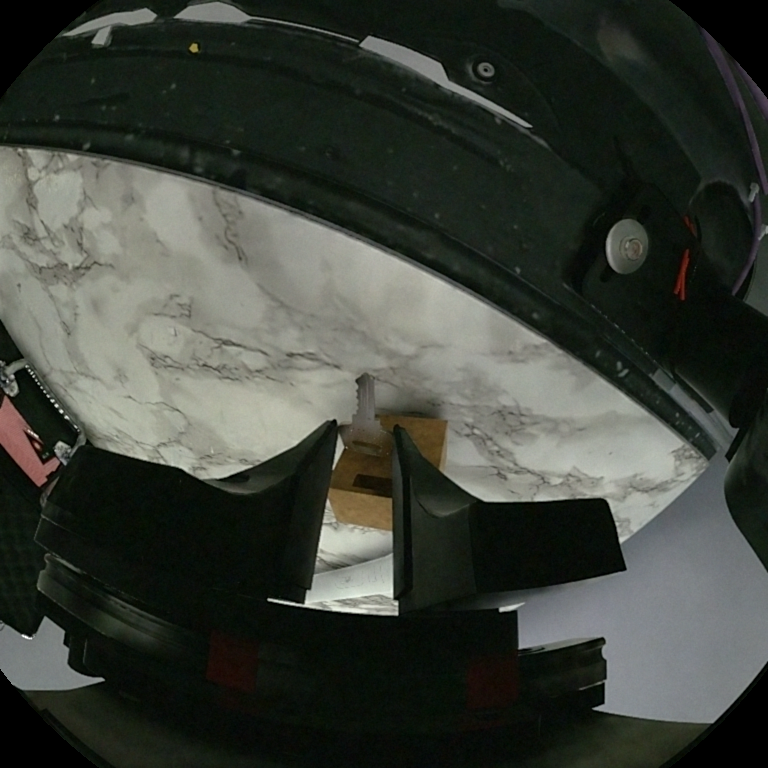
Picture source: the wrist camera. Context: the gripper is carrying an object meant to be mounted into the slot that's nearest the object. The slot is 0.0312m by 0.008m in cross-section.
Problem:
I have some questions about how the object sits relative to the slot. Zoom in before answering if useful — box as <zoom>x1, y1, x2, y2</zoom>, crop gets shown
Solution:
<zoom>270, 360, 510, 600</zoom>
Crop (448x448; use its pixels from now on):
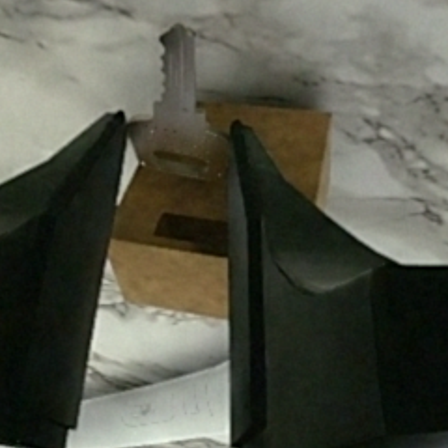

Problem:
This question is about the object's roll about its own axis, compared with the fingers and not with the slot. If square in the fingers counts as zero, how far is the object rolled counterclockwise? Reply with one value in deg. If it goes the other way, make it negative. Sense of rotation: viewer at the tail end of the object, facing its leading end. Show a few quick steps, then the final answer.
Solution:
Across its leading end, its midline runs from (141, 164) to (220, 180)
Square in the fingers, that would run from (139, 169) to (220, 174)
So it's rolled about 9° clockwise
So: -9

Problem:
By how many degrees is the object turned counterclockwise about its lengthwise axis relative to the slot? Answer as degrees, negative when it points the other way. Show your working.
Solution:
Across its leading end, its midline runs from (141, 164) to (220, 180)
Matched to the slot, that would run from (141, 162) to (219, 181)
So it's rolled about 2° counterclockwise
So: 2

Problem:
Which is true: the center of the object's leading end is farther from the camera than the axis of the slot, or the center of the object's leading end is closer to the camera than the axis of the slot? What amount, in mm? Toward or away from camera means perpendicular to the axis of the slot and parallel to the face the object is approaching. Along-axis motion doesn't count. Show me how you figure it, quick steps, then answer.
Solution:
Leading end at (180, 172), slot at (216, 232)
Gap along the axis ≈ 7.1 mm
Pushed straight in, it lands at (183, 190)
Its miss has a component of 47.0 px farther from the camera
Scale that way ≈ 2.92 px/mm
Offset = 47.0 / 2.92 = 16.1 mm
So: farther, 16.1 mm

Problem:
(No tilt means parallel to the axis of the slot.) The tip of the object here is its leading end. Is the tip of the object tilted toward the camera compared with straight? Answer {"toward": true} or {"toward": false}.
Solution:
{"toward": false}

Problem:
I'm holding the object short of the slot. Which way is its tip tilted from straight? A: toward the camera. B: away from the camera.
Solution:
B

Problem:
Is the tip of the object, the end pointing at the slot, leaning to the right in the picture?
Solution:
No

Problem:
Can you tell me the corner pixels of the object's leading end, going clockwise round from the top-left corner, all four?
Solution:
(142, 161), (220, 176), (219, 183), (140, 167)

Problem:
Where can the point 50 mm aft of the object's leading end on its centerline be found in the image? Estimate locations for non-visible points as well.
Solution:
(177, 30)

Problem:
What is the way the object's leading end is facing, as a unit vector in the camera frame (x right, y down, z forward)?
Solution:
[-0.03, 0.71, 0.70]
